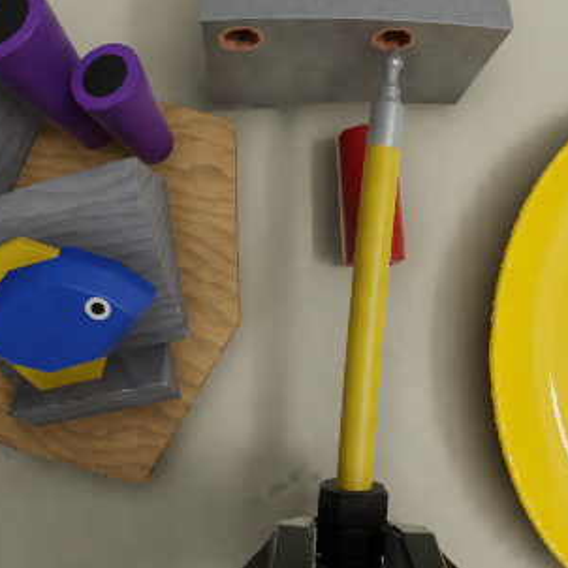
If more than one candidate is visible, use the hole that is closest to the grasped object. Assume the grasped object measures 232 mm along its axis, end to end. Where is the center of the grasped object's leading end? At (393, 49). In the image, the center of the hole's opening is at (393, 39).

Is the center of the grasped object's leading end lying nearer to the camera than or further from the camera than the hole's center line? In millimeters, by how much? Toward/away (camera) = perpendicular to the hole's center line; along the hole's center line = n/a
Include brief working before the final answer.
Leading end at (393, 49), hole at (393, 39)
Gap along the axis ≈ 3.5 mm
Pushed straight in, it lands at (392, 39)
Its miss has a component of 0.5 px nearer to the camera
Scale that way ≈ 1.79 px/mm
Offset = 0.5 / 1.79 = 0.3 mm
Final answer: 0.3 mm nearer
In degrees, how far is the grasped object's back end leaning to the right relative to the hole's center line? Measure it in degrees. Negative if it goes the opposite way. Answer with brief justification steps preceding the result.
Leading end at (393, 49)
50 mm back along its center line: (375, 222)
If it were straight, that would be at (409, 220)
The difference has a component of 34.8 px to the left
At about 3.9 px/mm, that's 34.8 / 3.9 = 8.9 mm
Its back end leans asin(8.9 / 50) = 10° that way, so its leading end points to the right
Final answer: -10
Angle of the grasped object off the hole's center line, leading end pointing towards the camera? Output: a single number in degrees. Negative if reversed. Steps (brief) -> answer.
If it were straight, the grasped object would be seen about 60° from end-on
It's seen about 63° from end-on
Its back end leans 63 - 60 = 3° further from the camera, so its leading end points nearer to the camera
Final answer: 3
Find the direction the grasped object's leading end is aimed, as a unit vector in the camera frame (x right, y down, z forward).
[0.09, -1.00, 0.03]
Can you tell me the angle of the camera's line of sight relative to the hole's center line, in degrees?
59
